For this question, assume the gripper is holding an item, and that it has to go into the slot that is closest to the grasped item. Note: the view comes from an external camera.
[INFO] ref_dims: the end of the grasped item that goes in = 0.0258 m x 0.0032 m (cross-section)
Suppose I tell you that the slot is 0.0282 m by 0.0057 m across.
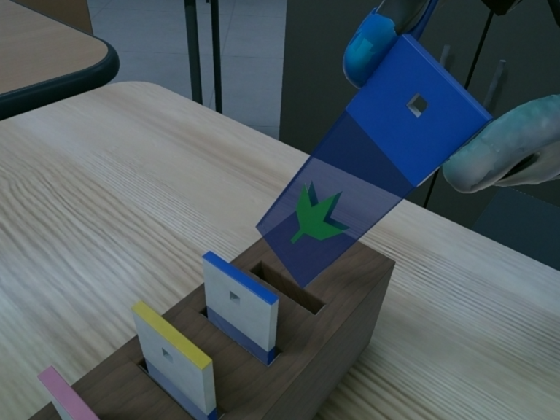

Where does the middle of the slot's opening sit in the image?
[287, 286]

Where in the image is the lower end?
[280, 255]

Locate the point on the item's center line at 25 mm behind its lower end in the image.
[320, 212]

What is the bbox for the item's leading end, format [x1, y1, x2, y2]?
[254, 223, 307, 289]

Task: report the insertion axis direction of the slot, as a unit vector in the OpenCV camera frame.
[-0.05, 0.77, 0.64]

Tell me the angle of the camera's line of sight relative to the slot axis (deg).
40.3

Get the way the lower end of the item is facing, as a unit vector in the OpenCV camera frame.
[-0.46, 0.57, 0.68]

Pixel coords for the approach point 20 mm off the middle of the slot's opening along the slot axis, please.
[291, 245]

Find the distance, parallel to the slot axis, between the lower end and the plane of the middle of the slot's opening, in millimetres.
13 mm

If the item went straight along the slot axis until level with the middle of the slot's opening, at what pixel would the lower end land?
[278, 282]

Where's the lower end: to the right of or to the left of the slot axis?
Left

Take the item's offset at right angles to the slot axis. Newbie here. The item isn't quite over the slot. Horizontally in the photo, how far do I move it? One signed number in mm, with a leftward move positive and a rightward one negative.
-3 mm

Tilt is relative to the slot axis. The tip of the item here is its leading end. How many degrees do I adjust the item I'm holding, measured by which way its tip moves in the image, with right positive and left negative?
24.9°

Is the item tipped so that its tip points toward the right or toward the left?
Its tip points toward the left.

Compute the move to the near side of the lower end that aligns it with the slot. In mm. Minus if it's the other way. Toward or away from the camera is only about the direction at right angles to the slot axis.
1

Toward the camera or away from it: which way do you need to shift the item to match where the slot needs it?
Toward

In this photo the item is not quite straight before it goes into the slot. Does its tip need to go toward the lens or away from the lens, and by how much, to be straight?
Toward the lens, 8.2°

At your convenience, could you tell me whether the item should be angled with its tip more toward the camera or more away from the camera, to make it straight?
Toward

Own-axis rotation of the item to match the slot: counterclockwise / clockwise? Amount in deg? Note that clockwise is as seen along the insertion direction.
6.2 degrees counterclockwise

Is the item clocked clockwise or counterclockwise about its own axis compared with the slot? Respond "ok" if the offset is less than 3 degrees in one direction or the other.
Clockwise
